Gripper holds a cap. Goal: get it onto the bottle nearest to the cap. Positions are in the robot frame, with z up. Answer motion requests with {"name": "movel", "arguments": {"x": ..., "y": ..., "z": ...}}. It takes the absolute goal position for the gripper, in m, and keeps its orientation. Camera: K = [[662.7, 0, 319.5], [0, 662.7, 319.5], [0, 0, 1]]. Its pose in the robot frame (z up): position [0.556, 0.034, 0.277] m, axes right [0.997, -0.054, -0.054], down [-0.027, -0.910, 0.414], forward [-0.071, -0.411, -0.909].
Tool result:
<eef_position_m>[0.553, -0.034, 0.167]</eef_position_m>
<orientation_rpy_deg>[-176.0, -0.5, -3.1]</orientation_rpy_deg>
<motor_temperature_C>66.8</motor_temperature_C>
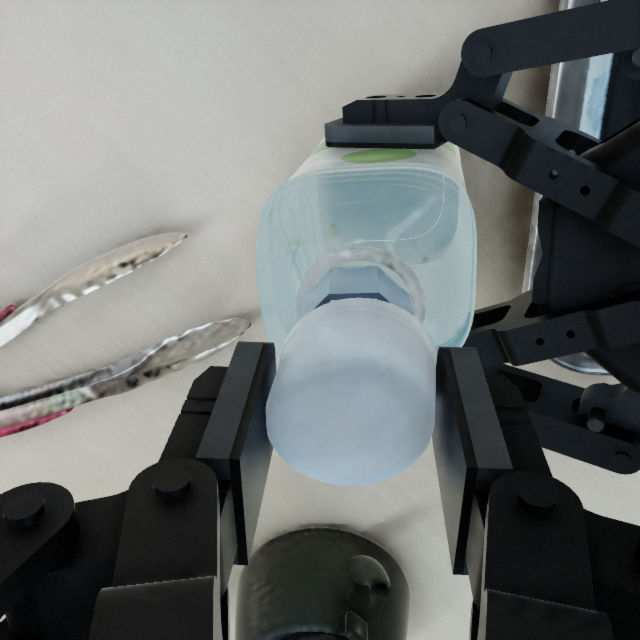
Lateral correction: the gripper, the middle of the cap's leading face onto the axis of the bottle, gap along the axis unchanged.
{"name": "movel", "arguments": {"x": 0.552, "y": -0.034, "z": 0.167}}
